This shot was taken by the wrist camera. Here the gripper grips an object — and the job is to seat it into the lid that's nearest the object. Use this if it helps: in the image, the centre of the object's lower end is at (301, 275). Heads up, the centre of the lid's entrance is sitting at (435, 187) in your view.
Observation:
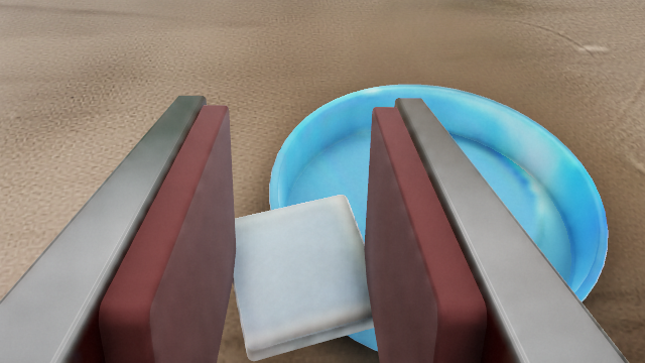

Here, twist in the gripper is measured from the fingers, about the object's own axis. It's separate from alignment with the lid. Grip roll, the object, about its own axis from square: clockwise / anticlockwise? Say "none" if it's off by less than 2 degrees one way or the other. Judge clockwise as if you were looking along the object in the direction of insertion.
Anticlockwise
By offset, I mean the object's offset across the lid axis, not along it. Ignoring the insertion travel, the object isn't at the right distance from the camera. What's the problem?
It's too close to the camera.
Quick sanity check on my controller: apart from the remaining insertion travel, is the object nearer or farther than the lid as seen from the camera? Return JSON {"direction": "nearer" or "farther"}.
{"direction": "nearer"}
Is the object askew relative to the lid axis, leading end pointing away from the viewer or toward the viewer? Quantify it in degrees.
0 degrees
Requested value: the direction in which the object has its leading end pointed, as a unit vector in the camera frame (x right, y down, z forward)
[-0.02, 0.67, 0.74]
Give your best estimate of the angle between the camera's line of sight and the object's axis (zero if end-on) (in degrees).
33
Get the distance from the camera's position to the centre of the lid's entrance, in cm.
12.2 cm
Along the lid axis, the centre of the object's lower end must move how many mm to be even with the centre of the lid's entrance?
19 mm
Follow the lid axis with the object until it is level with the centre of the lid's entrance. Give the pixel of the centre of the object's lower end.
(301, 339)
